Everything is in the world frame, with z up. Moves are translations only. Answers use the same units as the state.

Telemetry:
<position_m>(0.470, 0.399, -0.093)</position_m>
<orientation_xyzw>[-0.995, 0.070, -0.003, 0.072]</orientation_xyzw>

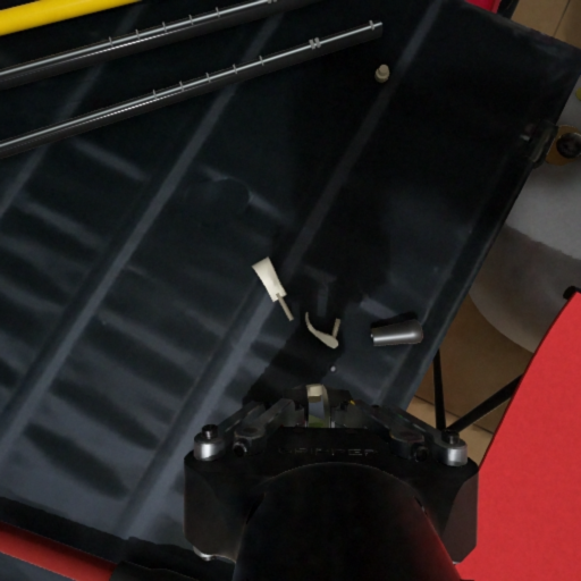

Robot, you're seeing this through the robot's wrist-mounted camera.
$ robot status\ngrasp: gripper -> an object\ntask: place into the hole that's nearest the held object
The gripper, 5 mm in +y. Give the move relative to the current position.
(0.000, 0.005, 0.000)
